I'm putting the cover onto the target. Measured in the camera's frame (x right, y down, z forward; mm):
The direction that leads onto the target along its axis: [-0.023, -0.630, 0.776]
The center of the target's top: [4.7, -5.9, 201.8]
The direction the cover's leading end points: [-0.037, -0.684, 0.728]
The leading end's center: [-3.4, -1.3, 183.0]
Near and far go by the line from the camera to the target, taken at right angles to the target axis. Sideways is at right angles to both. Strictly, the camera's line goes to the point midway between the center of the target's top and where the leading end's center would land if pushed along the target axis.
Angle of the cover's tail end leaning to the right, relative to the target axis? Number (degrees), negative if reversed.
0.7

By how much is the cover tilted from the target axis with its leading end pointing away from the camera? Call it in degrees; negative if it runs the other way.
-4.2

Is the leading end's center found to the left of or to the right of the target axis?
left

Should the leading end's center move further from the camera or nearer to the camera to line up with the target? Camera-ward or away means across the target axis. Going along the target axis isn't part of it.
further
